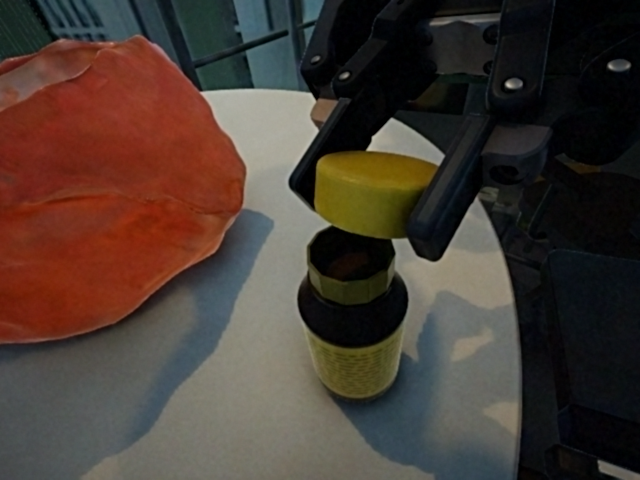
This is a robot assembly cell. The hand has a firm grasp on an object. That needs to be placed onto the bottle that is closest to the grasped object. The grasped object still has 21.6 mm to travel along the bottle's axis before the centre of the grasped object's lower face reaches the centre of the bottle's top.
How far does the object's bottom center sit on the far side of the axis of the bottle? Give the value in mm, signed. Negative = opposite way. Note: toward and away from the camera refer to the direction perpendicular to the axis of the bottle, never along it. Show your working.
Bottom at (375, 212), bottle at (349, 249)
Gap along the axis ≈ 21.6 mm
Pushed straight on, it lands at (374, 255)
Its miss has a component of 6.4 px nearer to the camera
Scale that way ≈ 1.81 px/mm
Offset = 6.4 / 1.81 = 3.5 mm
Answer: -3.5
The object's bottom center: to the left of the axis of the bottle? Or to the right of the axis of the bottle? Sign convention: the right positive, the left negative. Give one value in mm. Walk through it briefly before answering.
Bottom at (375, 212), bottle at (349, 249)
Gap along the axis ≈ 21.6 mm
Pushed straight on, it lands at (374, 255)
Its miss has a component of 24.7 px to the right
Scale that way ≈ 2.53 px/mm
Offset = 24.7 / 2.53 = 9.8 mm
Answer: 9.8
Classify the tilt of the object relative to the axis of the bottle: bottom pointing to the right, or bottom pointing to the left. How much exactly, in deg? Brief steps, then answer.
Bottom at (375, 212)
10 mm back along its center line: (379, 183)
If it were straight, that would be at (375, 187)
The difference has a component of 4.3 px to the right
At about 3.15 px/mm, that's 4.3 / 3.15 = 1.4 mm
Its back end leans asin(1.4 / 10) = 8° that way, so its bottom points to the left
Answer: 8° left
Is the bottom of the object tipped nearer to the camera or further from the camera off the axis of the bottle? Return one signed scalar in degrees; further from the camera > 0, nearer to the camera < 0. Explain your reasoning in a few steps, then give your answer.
Bottom at (375, 212)
10 mm back along its center line: (379, 183)
If it were straight, that would be at (375, 187)
The difference has a component of 4.7 px further from the camera
At about 1.74 px/mm, that's 4.7 / 1.74 = 2.7 mm
Its back end leans asin(2.7 / 10) = 16° that way, so its bottom points nearer to the camera
Answer: -16
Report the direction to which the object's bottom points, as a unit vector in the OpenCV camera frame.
[-0.06, 0.88, 0.48]
